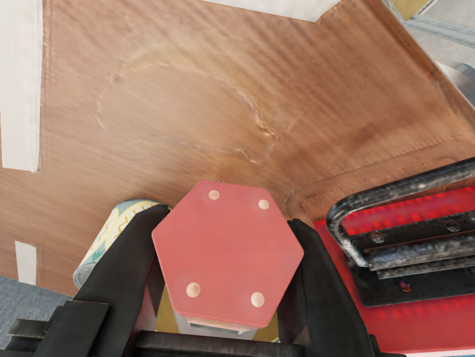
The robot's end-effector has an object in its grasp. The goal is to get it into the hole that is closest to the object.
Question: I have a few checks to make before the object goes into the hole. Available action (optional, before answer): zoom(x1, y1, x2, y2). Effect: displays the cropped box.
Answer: zoom(110, 167, 300, 357)
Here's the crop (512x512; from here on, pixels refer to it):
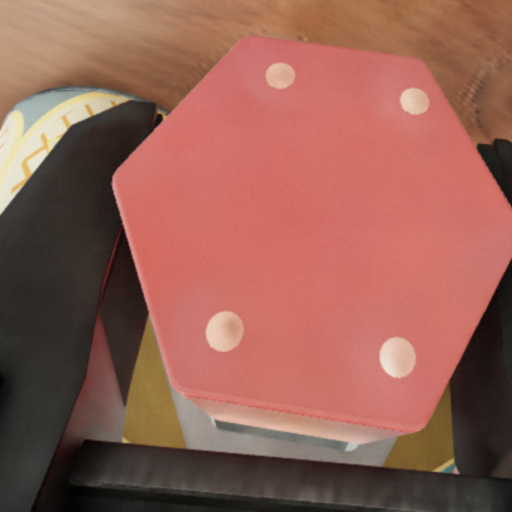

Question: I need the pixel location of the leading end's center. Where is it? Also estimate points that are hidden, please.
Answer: [304, 289]

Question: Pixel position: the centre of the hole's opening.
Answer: [298, 311]

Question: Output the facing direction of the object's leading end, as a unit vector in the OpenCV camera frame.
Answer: [-0.09, 0.55, 0.83]

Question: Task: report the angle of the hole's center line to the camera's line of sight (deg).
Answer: 13

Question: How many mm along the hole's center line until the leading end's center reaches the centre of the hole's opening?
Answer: Unclear from nearly end-on: roughly 11 to 24 mm. A look from the side would settle it.

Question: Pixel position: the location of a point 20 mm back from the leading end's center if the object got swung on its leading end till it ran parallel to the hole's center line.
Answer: [314, 247]

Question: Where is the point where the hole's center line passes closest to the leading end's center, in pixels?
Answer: [304, 286]

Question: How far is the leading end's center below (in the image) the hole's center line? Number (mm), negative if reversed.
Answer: +0.5

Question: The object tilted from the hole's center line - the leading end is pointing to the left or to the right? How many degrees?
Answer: 1° right

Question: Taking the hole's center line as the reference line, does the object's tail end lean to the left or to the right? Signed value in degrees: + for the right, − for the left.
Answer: -1

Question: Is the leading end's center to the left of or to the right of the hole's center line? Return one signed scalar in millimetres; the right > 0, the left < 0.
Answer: +0.1

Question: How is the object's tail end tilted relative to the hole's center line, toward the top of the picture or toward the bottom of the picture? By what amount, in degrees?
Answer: 3° down

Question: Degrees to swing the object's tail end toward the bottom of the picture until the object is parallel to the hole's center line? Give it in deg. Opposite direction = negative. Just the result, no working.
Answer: -3
